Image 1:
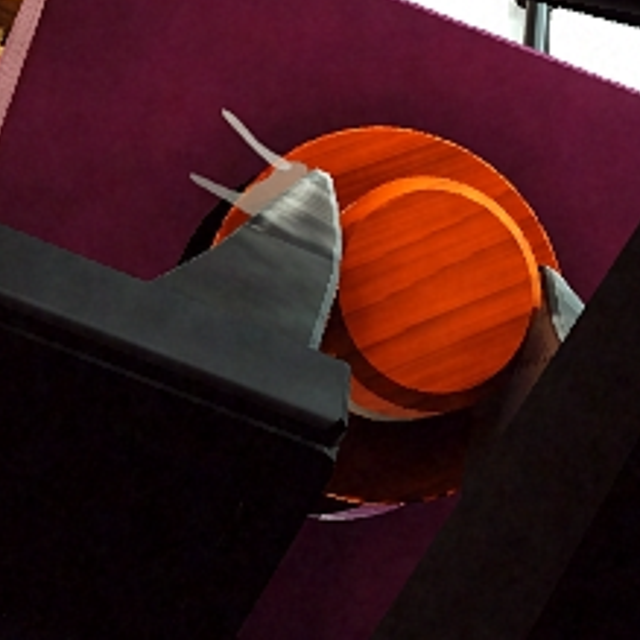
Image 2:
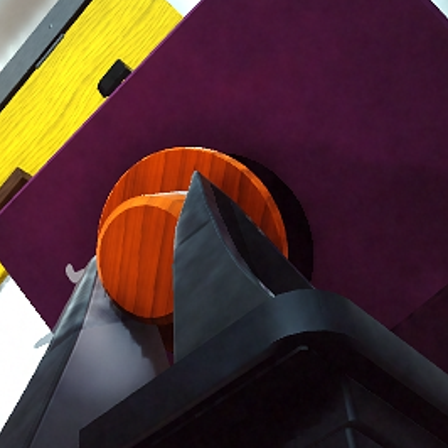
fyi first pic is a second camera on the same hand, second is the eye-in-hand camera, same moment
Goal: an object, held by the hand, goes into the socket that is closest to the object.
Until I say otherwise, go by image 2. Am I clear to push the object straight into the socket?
No. Swing the object's back end 4.7° to the near side, pivoting on its leading end. Shift the object 1.5 mm toward the bottom of the picture. Then guide it straight in.
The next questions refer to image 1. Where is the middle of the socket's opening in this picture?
(342, 333)
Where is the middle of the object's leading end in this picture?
(384, 314)
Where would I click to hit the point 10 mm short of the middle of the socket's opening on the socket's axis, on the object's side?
(376, 327)
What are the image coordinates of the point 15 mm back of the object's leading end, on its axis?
(433, 291)
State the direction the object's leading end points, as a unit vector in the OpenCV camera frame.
[-0.34, 0.25, 0.91]
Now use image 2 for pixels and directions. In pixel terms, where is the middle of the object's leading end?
(192, 250)
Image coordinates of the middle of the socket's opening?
(216, 252)
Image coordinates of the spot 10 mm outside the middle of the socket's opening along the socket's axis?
(196, 258)
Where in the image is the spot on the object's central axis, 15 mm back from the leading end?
(149, 260)
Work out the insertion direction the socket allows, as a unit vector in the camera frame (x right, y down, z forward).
[0.39, -0.05, 0.92]
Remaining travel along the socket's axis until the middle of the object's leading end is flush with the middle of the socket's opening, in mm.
10.1 mm
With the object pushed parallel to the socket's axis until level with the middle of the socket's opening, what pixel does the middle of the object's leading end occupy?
(213, 245)
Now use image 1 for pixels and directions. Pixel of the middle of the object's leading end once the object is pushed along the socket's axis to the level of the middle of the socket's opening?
(350, 321)
